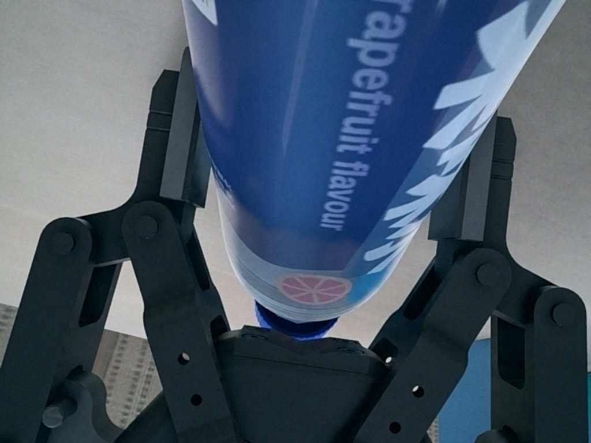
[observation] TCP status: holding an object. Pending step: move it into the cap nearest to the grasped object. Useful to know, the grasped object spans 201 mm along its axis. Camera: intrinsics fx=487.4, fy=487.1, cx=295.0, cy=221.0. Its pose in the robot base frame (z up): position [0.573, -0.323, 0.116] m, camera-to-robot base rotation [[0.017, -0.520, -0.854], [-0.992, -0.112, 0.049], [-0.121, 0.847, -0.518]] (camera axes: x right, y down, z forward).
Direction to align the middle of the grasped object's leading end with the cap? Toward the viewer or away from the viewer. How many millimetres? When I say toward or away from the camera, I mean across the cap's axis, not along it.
Toward, 2.9 mm
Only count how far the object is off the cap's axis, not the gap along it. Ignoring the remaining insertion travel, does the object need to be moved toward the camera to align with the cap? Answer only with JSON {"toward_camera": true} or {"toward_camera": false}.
{"toward_camera": true}
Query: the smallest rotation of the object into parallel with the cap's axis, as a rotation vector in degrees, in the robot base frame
[0, 1, -3]
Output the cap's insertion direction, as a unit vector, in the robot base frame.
[-0.99, 0.11, -0.03]
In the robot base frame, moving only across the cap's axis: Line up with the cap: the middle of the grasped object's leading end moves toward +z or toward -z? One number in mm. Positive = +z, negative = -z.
3.0
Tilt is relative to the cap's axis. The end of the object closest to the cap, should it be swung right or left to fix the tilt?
It should be swung left.
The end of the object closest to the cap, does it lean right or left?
It leans right.
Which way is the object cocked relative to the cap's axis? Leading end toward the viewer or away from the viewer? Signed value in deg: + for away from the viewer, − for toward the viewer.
1
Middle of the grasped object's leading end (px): (301, 285)
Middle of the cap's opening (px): (299, 293)
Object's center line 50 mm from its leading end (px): (311, 234)
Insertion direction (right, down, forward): [-0.12, 0.48, 0.87]
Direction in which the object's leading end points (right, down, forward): [-0.06, 0.48, 0.88]
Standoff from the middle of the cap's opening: 2.8 mm
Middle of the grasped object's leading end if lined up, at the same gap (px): (300, 291)
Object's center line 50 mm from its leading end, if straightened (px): (319, 234)
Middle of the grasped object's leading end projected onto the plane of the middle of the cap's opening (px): (300, 287)
